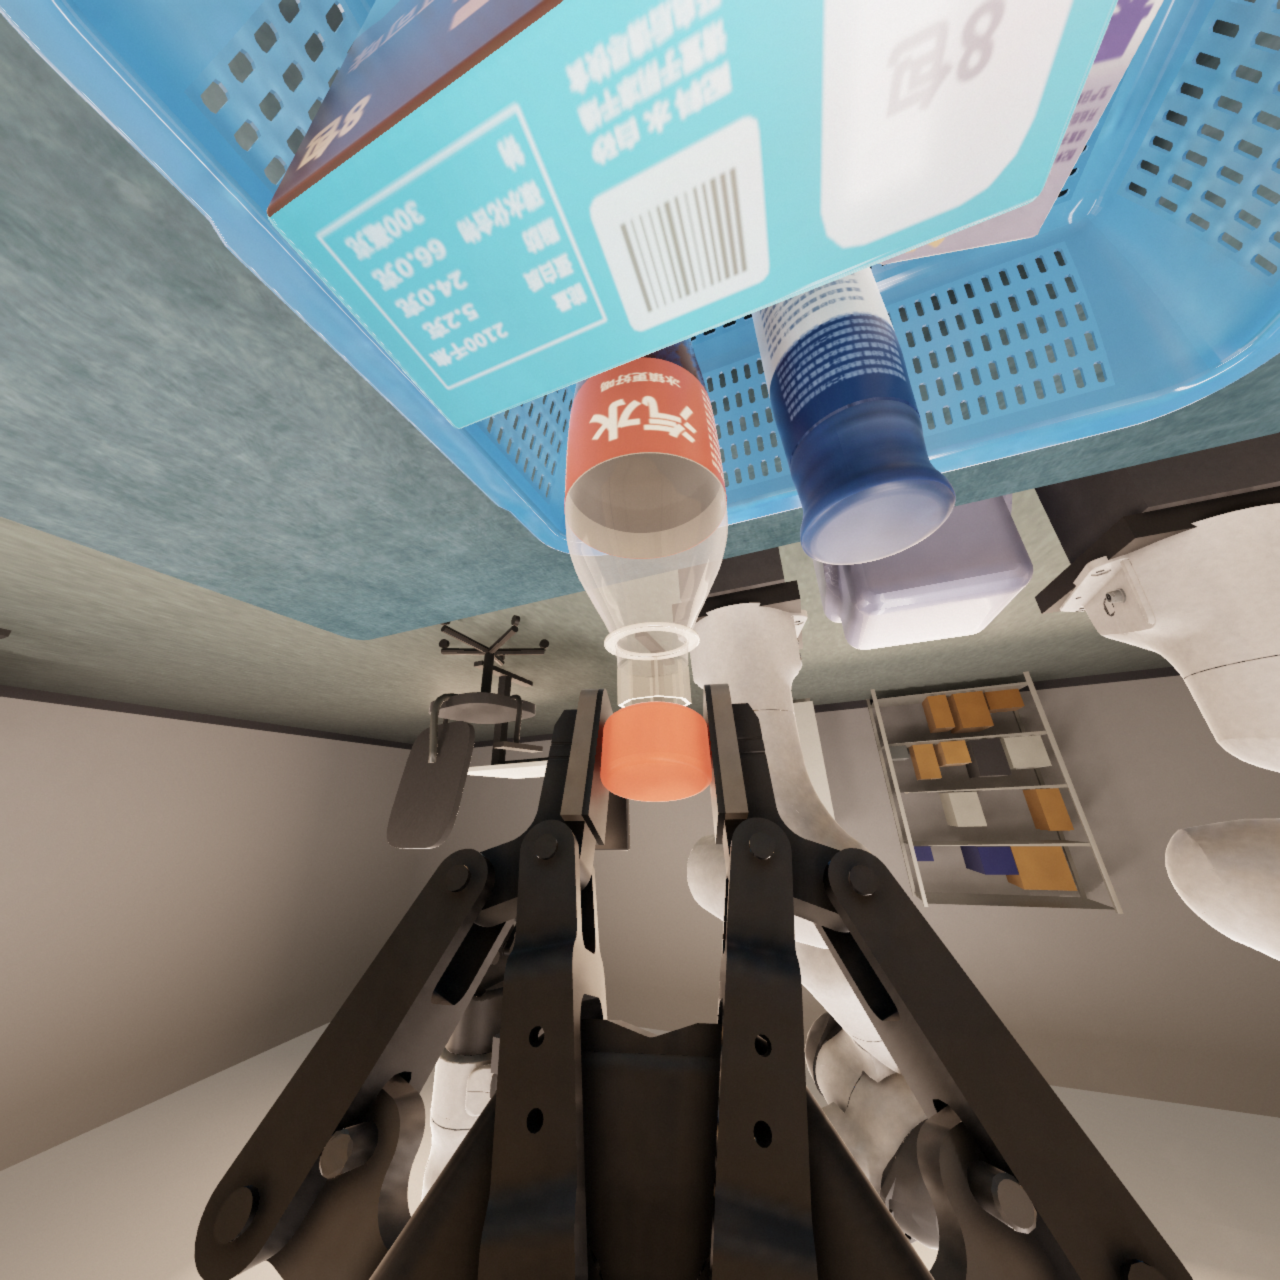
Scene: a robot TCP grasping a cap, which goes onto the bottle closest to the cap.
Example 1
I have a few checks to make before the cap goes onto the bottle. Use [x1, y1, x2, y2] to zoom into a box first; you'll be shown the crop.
[570, 620, 760, 810]
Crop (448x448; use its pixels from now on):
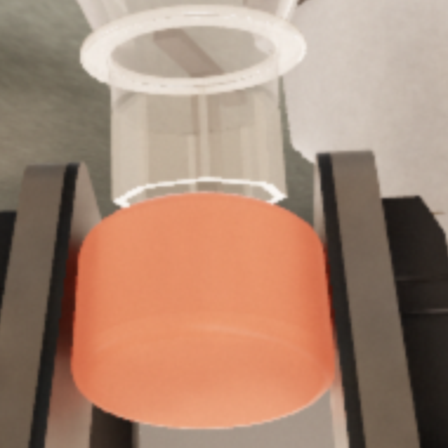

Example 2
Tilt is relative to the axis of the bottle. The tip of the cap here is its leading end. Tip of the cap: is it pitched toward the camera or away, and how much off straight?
Away, 19°

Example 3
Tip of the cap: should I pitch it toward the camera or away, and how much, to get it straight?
Toward, 19°

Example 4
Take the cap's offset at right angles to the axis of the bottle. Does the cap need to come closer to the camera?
No.

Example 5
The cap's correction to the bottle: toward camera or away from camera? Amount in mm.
Away from camera, 15.0 mm.
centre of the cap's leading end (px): (200, 251)
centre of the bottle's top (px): (200, 199)
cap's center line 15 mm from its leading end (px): (203, 372)
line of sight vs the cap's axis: 61°
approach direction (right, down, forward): [-0.04, -0.93, 0.37]
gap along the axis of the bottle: 9.9 mm
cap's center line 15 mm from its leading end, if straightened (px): (207, 382)
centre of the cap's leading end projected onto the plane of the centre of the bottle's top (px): (197, 172)
